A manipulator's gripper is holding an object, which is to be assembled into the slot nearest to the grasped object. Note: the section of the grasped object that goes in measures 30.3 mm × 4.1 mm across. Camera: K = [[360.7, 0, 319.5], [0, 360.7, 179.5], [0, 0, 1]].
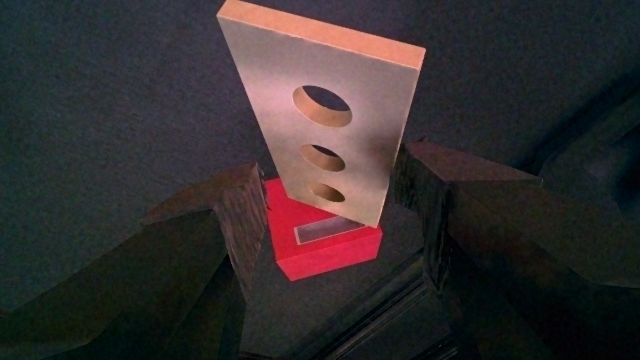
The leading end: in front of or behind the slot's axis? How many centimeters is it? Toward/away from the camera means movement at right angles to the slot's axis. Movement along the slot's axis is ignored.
in front, 1.8 cm

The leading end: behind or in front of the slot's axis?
in front

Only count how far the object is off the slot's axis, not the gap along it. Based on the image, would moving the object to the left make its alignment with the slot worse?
No

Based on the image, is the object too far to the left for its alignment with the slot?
No

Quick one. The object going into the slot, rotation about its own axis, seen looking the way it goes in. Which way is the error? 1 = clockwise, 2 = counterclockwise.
1

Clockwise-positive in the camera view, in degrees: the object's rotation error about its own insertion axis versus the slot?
36°

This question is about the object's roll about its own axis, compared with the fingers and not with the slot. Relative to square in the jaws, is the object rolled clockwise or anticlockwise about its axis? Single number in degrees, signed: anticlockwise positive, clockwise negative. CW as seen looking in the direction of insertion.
-25

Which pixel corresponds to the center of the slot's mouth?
(330, 227)

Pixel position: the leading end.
(332, 207)

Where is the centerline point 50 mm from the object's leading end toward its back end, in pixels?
(325, 116)

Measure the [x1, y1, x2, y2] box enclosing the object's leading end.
[287, 186, 380, 228]

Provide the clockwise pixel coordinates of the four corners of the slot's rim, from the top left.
(296, 227), (360, 210), (365, 226), (300, 243)

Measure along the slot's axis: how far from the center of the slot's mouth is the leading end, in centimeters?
7.4 cm

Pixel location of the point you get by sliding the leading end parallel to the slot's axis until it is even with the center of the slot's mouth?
(338, 261)
